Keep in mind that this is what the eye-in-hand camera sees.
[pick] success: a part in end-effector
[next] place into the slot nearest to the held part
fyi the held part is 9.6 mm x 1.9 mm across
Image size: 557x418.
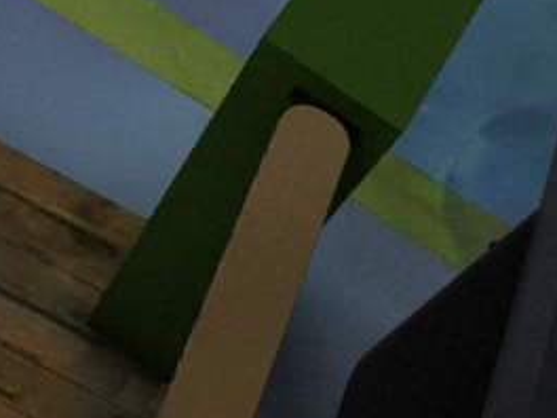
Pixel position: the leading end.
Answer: (321, 115)

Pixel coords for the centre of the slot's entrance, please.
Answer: (325, 115)

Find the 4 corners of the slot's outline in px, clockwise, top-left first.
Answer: (296, 84), (365, 132), (354, 145), (286, 98)

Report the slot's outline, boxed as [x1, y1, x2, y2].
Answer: [286, 84, 365, 145]

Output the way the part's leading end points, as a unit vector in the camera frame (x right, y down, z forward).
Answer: [0.34, -0.73, 0.59]

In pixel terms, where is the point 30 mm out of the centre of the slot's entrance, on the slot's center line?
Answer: (221, 271)

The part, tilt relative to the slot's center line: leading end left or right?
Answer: Left

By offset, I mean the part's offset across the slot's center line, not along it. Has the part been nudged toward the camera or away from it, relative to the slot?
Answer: Toward it

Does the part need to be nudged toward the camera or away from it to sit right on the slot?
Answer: Away from it

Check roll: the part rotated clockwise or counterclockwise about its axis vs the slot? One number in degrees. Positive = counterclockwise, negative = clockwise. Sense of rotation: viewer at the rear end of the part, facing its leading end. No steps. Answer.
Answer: -1

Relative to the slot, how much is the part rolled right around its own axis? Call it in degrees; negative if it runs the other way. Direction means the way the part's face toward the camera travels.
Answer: 1

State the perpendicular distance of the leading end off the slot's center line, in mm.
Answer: 4 mm
